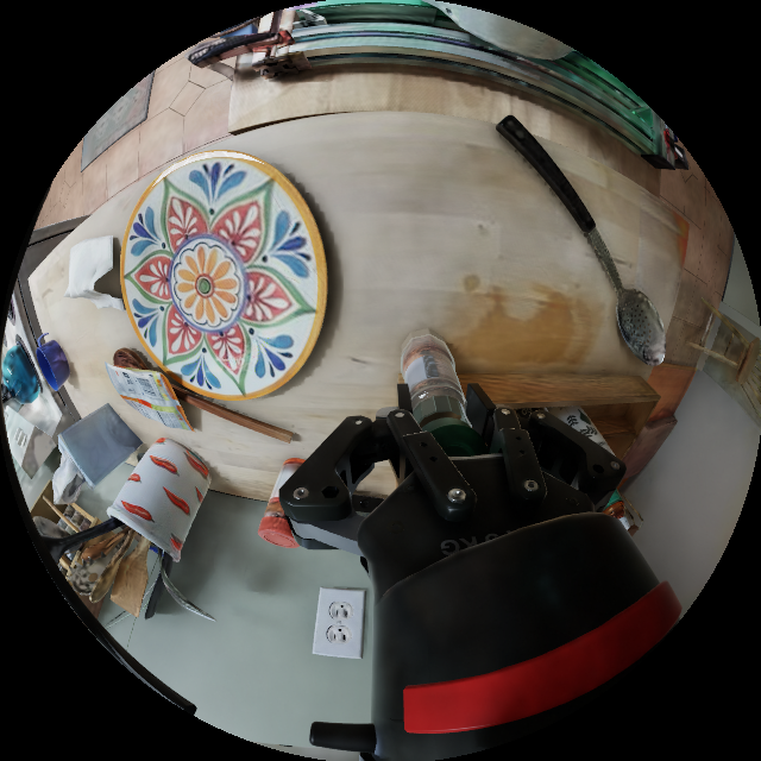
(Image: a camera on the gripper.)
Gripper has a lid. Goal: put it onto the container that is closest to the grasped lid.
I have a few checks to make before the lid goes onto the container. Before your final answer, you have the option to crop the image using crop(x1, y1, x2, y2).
crop(380, 380, 500, 500)
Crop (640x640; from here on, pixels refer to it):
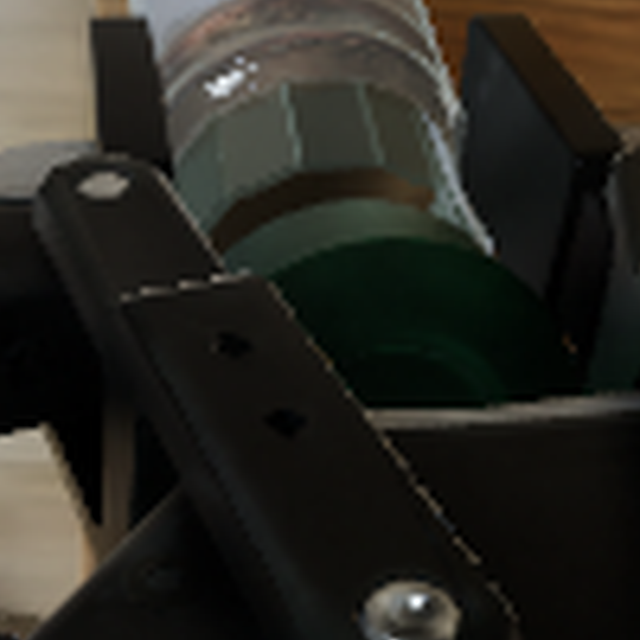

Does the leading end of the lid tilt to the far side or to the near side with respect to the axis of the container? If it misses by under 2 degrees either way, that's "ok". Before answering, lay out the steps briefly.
If it were straight, the lid would be seen about 50° from end-on
It's seen about 26° from end-on
Its rear end leans 50 - 26 = 24° to the near side, so its leading end points to the far side
So: far side

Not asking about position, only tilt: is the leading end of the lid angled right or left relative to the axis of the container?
left

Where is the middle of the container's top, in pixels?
(327, 273)

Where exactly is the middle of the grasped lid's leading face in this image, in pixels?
(347, 380)

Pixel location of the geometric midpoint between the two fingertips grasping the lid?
(302, 85)

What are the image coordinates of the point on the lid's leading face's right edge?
(525, 330)

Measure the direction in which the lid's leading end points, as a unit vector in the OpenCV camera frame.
[0.04, -0.13, 0.99]

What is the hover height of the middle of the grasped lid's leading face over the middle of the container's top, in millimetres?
16.1

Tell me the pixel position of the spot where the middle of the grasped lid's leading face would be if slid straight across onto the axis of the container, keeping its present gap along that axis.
(348, 380)

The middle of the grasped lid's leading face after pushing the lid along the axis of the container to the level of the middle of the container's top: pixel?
(326, 273)
